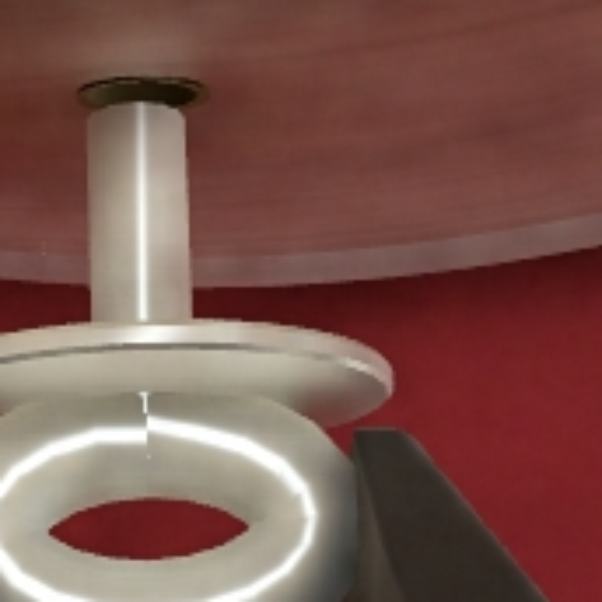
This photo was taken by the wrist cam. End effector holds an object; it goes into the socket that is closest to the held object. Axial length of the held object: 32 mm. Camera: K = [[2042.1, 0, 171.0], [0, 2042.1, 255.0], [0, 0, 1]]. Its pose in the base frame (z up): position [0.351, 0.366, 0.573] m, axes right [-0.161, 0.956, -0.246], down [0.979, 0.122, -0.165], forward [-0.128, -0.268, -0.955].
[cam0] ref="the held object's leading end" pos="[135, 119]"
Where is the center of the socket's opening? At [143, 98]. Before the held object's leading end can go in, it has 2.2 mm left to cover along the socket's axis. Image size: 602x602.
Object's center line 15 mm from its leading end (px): [143, 376]
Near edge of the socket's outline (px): [143, 85]
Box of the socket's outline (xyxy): [89, 85, 196, 111]
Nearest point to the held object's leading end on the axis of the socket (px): [143, 134]
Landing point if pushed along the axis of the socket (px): [134, 82]

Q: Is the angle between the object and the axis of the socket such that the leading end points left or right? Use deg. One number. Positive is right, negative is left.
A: -1

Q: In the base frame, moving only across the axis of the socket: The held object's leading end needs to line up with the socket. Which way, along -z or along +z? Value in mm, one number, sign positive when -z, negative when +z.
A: 4

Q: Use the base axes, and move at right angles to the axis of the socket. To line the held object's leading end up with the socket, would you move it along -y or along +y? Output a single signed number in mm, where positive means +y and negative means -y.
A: 0

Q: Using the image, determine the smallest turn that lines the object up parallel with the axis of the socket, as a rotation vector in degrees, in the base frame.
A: [-1, 6, -2]

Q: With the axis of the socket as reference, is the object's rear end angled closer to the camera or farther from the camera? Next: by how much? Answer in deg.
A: 6° closer

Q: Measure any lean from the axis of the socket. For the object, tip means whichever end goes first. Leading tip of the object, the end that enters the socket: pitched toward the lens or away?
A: Away

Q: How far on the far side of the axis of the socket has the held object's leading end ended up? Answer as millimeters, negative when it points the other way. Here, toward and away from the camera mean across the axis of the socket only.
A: -4

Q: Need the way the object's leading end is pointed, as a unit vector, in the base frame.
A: [-0.97, -0.23, -0.10]
